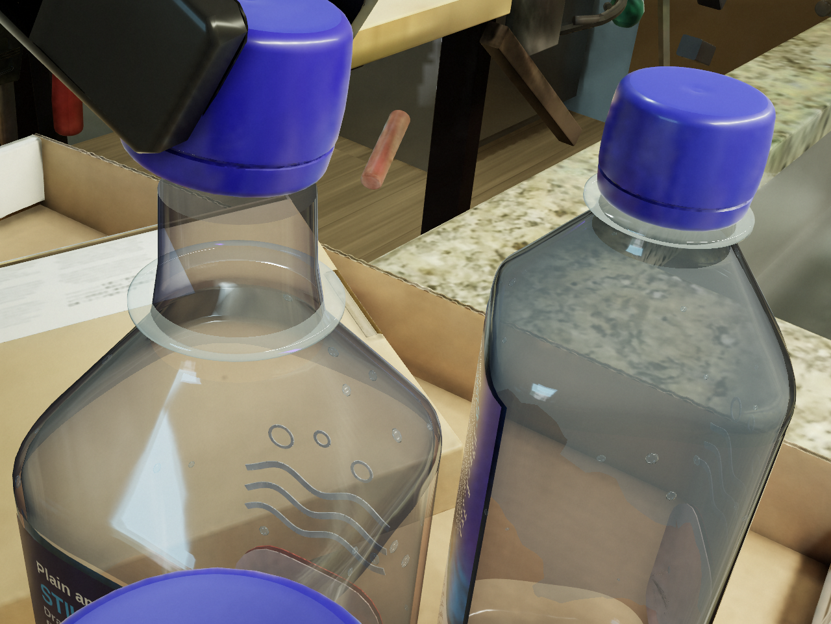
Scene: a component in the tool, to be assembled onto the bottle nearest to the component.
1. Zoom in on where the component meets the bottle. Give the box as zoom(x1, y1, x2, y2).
zoom(20, 0, 350, 330)
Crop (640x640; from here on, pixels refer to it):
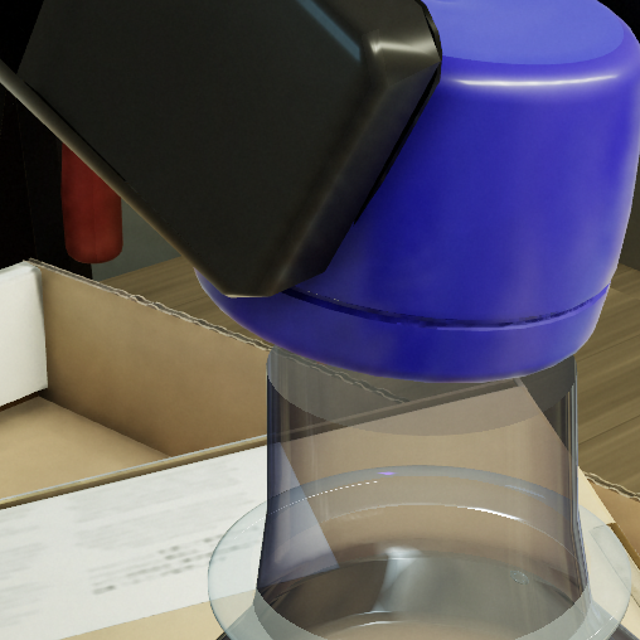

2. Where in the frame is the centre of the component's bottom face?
[398, 291]

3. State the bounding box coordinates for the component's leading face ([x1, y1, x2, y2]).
[189, 207, 596, 388]

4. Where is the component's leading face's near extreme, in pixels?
[397, 384]

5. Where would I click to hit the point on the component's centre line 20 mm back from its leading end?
[435, 21]

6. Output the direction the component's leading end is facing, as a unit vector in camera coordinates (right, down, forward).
[-0.23, 0.82, 0.52]

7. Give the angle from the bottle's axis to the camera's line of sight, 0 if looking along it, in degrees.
64 degrees

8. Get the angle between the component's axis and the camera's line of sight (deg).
65 degrees

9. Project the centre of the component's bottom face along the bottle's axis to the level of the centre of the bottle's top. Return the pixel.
[399, 360]

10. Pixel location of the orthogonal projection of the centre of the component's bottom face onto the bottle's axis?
[422, 293]

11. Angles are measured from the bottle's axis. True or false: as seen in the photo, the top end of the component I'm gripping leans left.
False

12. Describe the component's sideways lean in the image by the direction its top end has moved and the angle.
Right, 8°
